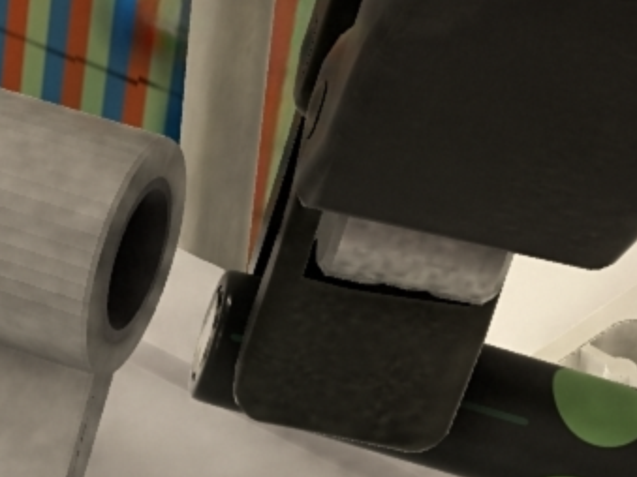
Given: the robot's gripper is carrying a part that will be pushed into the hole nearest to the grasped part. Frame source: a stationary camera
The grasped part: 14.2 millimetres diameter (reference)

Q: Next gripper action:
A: Tilt the part's rear end 22° nearer to the camera, pivoting on its leading end. Move the part 5.1 mm toward the top of the picture and 5.3 mm nearer to the camera. Then slide it straight in.
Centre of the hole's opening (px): [137, 259]
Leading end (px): [205, 332]
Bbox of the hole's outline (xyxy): [107, 188, 167, 329]
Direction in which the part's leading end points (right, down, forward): [-0.96, -0.28, -0.08]
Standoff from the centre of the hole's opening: 7.7 mm
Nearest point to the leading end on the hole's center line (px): [207, 281]
